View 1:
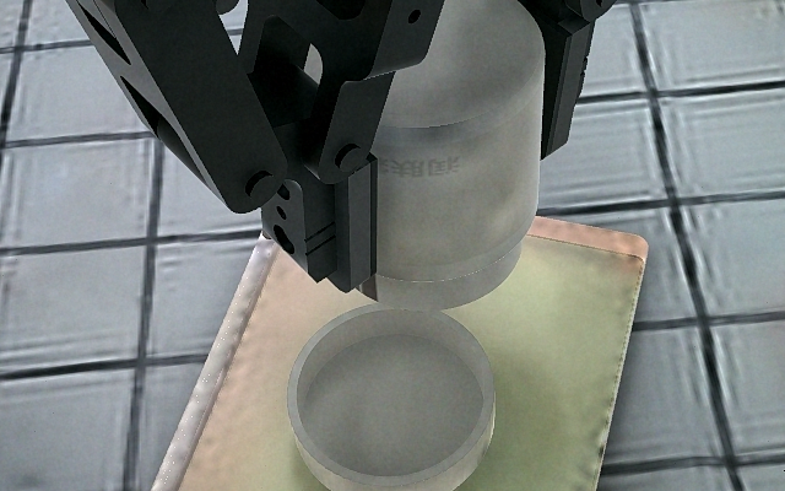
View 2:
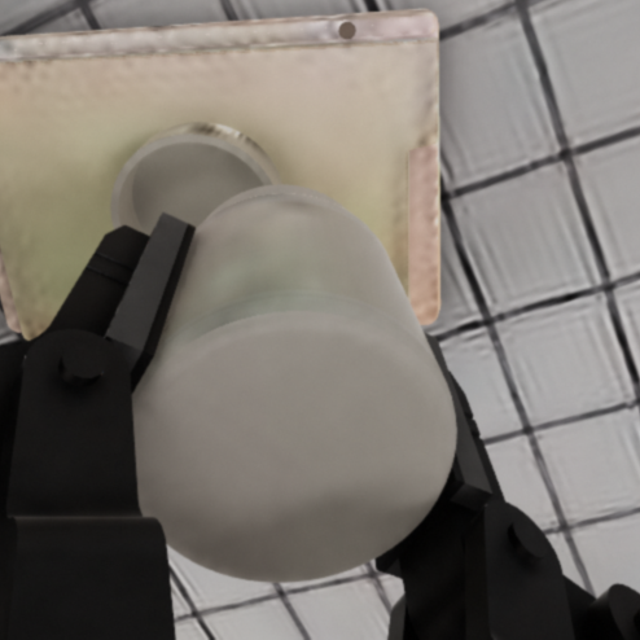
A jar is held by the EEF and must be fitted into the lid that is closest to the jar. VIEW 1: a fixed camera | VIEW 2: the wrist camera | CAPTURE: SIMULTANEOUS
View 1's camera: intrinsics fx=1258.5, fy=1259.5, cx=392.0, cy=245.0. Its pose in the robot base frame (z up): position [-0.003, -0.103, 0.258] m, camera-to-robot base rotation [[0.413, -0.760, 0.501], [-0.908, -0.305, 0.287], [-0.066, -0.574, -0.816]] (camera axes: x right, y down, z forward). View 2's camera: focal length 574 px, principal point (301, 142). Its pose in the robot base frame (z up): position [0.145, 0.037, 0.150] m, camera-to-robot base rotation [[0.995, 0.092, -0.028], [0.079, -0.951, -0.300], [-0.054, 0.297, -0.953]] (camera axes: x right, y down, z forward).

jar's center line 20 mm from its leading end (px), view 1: (423, 171)
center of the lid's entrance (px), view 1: (390, 389)

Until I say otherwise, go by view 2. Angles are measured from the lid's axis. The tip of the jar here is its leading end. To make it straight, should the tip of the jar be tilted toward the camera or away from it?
The tip should be tilted 3.9° toward the camera.

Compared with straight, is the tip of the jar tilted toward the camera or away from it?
The tip is tilted 3.9° away from the camera.
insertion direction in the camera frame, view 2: [0.05, -0.30, 0.95]
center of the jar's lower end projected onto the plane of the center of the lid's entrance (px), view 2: (288, 222)
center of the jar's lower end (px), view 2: (280, 271)
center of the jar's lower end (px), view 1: (426, 236)
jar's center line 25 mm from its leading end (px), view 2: (284, 336)

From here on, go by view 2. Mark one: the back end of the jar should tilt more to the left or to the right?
left

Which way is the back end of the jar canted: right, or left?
It's canted right.
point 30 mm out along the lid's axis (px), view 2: (164, 273)
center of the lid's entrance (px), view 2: (195, 216)
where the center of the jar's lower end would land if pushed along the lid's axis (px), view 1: (431, 299)
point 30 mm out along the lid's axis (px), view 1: (380, 319)
